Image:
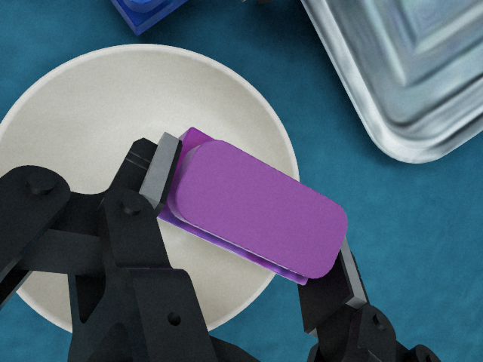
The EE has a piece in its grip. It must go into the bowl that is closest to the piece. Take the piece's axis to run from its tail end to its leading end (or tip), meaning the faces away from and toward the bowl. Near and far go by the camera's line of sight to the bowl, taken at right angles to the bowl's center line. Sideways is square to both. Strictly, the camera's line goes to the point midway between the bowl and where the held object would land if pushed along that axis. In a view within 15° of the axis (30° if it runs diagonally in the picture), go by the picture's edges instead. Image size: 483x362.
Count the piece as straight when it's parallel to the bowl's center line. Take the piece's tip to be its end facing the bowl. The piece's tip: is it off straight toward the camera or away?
Away, by 8°.
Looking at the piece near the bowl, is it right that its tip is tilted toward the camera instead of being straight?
No
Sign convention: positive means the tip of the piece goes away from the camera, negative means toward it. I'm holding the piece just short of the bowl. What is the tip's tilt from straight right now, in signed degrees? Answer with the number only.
8
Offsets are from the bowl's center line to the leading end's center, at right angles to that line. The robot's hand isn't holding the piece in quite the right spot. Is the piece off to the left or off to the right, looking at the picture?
It's off to the right.
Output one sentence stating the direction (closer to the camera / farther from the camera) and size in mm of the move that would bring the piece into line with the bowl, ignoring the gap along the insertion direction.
Move it 13.1 mm closer to the camera.
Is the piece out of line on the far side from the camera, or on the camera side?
On the far side from the camera, 13.1 mm.
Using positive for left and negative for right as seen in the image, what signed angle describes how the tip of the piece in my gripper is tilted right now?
12°
